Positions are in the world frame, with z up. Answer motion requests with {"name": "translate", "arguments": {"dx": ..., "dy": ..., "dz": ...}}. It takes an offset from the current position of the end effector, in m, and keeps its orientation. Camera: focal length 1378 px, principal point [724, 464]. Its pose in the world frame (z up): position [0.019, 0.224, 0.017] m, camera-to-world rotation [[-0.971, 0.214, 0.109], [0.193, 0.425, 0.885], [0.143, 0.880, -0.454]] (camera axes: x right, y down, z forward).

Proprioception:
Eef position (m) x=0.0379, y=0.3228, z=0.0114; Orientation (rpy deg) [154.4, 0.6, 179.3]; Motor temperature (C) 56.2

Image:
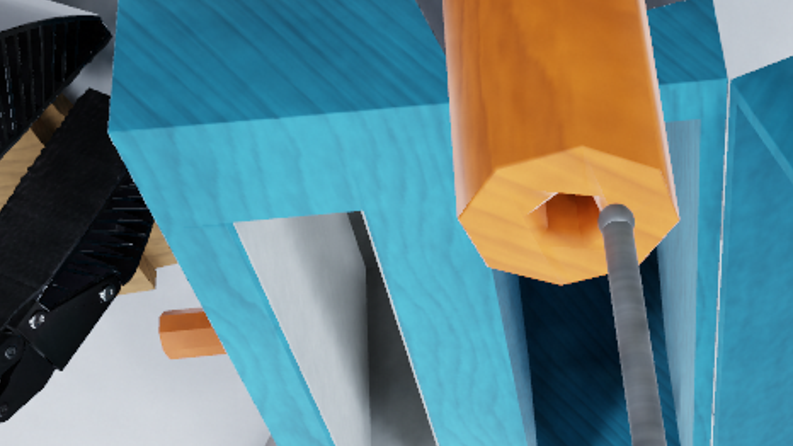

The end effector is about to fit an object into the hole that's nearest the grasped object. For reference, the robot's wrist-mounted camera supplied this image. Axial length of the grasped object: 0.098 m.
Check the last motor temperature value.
56.2 C
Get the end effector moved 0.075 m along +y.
{"name": "translate", "arguments": {"dx": 0.0000, "dy": 0.0750, "dz": 0.0000}}
